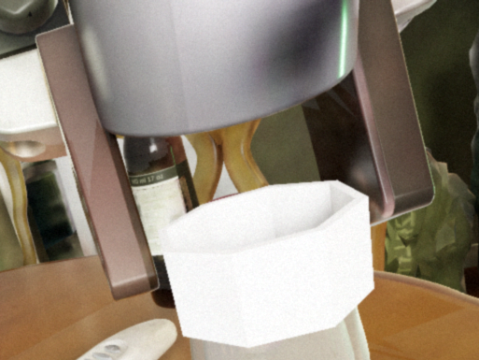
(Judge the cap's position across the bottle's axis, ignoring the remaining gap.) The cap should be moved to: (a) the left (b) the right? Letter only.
b
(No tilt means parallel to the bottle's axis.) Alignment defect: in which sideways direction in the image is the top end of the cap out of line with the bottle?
Right
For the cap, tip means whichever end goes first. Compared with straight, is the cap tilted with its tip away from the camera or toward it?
It's tilted with its tip away from the camera.
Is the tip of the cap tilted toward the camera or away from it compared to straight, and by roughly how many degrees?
Away from the camera, 9°
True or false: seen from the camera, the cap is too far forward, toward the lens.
False
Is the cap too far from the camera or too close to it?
Too far from the camera, by 3.1 mm.
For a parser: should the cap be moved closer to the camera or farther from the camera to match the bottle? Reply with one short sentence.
It should be moved closer to the camera.
